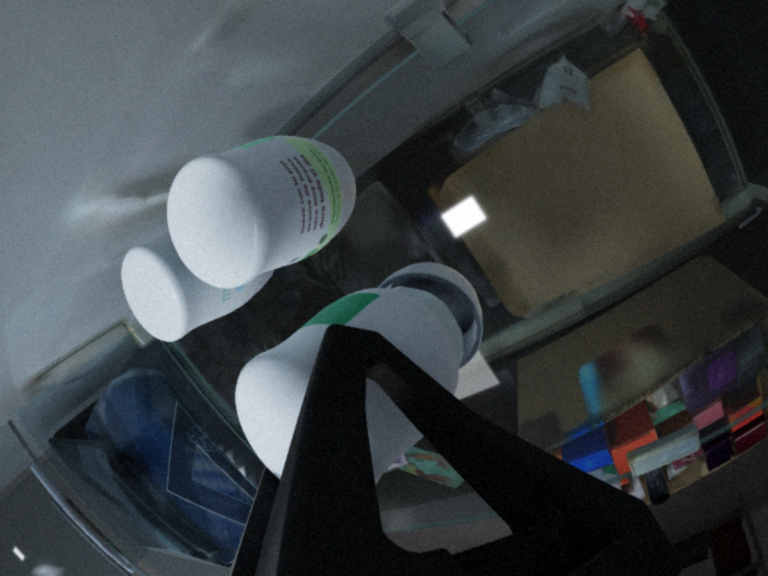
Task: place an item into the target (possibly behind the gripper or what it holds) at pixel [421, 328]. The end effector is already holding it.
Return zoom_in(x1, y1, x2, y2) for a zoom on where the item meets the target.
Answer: zoom_in(310, 250, 500, 440)
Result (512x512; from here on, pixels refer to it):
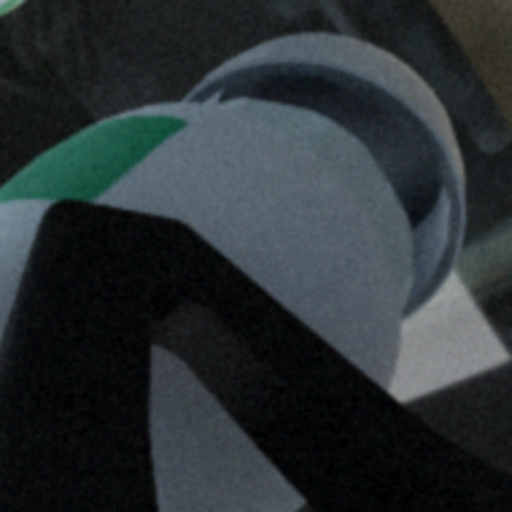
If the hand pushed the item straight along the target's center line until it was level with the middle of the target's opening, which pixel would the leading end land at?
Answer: [287, 203]
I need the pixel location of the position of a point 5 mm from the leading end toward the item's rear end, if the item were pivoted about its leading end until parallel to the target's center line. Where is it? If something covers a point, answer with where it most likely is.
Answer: [260, 261]
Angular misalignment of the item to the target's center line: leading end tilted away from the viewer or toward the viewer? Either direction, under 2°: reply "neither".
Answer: away
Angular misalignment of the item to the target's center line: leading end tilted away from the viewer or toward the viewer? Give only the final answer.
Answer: away
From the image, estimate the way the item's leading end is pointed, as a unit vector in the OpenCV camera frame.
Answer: [0.46, -0.23, 0.86]
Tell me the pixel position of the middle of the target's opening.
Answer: [301, 211]
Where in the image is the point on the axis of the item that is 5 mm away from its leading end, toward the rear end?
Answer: [254, 256]
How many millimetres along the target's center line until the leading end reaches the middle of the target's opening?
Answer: 13.0 mm
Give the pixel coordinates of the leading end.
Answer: [268, 244]
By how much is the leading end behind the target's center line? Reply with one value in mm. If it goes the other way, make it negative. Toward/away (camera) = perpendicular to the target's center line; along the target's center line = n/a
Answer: -0.4
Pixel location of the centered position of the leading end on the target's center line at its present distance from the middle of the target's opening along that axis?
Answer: [283, 253]
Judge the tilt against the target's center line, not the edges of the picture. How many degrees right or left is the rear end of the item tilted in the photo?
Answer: 12° left.
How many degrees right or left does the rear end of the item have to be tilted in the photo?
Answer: 12° right.
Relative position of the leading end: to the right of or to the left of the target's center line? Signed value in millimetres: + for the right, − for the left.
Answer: -2.6
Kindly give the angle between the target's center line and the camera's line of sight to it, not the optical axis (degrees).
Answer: 32°
